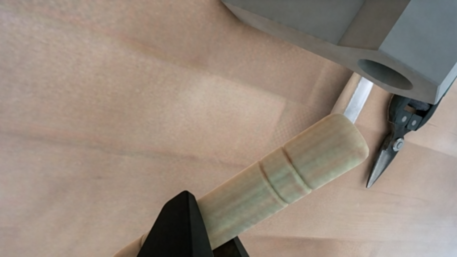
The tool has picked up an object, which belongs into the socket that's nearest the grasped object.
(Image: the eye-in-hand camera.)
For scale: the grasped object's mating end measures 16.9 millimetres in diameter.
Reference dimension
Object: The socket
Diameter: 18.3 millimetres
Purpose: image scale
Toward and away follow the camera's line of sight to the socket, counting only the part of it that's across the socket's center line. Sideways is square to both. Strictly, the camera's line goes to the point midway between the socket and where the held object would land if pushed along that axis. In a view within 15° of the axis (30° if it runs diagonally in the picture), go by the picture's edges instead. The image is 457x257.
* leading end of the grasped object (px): (357, 130)
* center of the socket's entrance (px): (383, 74)
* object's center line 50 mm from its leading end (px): (223, 212)
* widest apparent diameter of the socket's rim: 62 px
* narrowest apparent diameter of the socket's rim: 17 px
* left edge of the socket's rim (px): (356, 61)
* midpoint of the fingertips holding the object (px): (193, 214)
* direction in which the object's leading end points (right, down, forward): [0.80, -0.56, -0.23]
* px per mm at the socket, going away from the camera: 0.9
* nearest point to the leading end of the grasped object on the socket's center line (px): (347, 127)
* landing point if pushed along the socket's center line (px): (396, 73)
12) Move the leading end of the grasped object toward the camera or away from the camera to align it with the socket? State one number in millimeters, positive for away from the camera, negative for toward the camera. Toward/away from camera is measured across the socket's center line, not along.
7.5
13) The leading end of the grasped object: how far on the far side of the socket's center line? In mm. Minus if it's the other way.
-7.5
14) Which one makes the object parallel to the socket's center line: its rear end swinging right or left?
right
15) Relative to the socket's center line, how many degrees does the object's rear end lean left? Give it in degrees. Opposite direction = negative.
24
